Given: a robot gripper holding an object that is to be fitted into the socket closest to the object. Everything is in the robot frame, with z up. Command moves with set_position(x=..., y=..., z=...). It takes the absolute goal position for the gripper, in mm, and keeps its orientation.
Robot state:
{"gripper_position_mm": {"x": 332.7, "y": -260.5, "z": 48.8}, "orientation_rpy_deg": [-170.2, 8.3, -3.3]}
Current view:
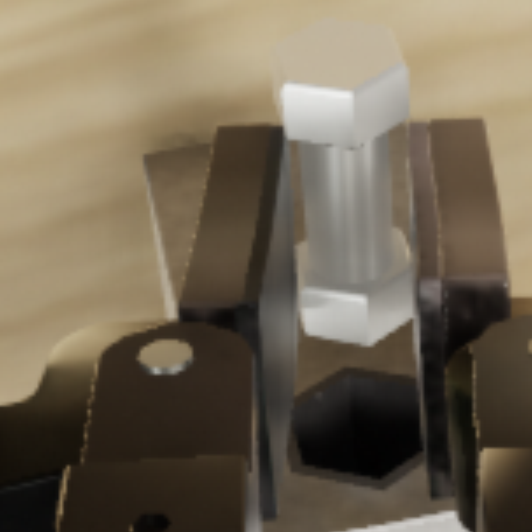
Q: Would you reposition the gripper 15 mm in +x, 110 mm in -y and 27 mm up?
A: set_position(x=347.7, y=-370.5, z=75.8)
